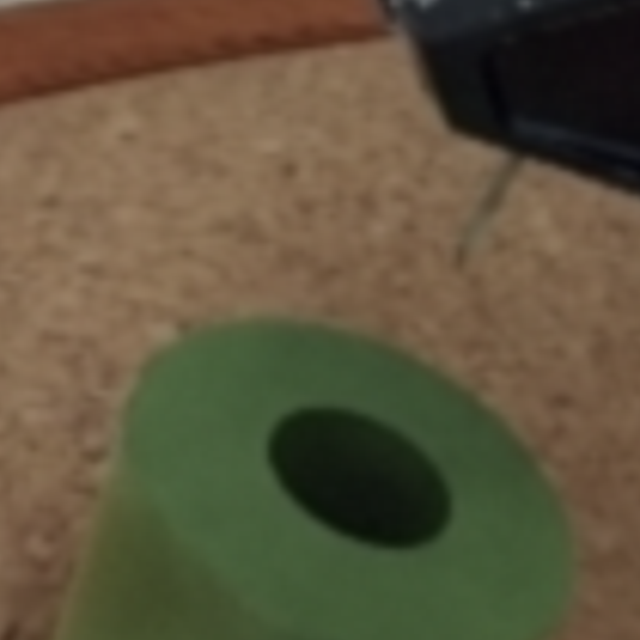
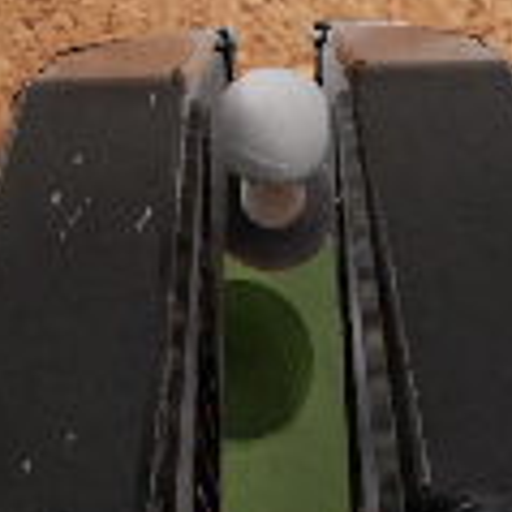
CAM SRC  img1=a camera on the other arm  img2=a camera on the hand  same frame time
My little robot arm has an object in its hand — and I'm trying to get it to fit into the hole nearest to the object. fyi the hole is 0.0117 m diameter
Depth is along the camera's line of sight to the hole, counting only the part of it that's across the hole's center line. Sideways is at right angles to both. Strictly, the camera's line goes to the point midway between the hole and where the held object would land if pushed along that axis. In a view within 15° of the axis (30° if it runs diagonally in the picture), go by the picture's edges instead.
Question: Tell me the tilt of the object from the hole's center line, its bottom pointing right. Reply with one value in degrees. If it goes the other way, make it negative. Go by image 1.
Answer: -3
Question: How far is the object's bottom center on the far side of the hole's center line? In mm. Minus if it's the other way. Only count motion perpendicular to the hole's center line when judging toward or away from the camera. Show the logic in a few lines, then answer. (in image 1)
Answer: Image 1: bottom at [454, 268], hole at [361, 475]
Image 2: bottom at [270, 277], hole at [237, 357]
Let g be the gap along the axis, d the offset away from image 1's camera, and s the offset to the right in image 1
s ≈ -0.1 mm
In image 1 it looks 12.8 mm out along the axis: 0.77 g + 0.64 d = 12.8
In image 2 it looks 0.8 mm across the axis (right is positive): 0.99 d - 0.15 s = 0.8
Solving: g = 16.0 mm, d = 0.8 mm
=> +0.8
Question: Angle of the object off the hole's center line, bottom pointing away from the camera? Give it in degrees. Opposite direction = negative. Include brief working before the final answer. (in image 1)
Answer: Bottom at [454, 268]
10 mm back along its center line: [527, 134]
If it were straight, that would be at [519, 122]
The difference has a component of 6.3 px closer to the camera
At about 8.15 px/mm, that's 6.3 / 8.15 = 0.8 mm
Its rear end leans asin(0.8 / 10) = 5° that way, so its bottom points farther from the camera
=> +5
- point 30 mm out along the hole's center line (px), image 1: [547, 65]
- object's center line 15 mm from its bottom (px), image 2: [272, 184]
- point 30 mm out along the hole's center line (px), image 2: [281, 183]
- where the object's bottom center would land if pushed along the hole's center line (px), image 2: [247, 360]
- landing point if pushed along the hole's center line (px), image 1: [362, 466]
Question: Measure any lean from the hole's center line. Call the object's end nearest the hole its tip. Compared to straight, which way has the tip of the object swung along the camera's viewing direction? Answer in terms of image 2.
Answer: Away from the camera
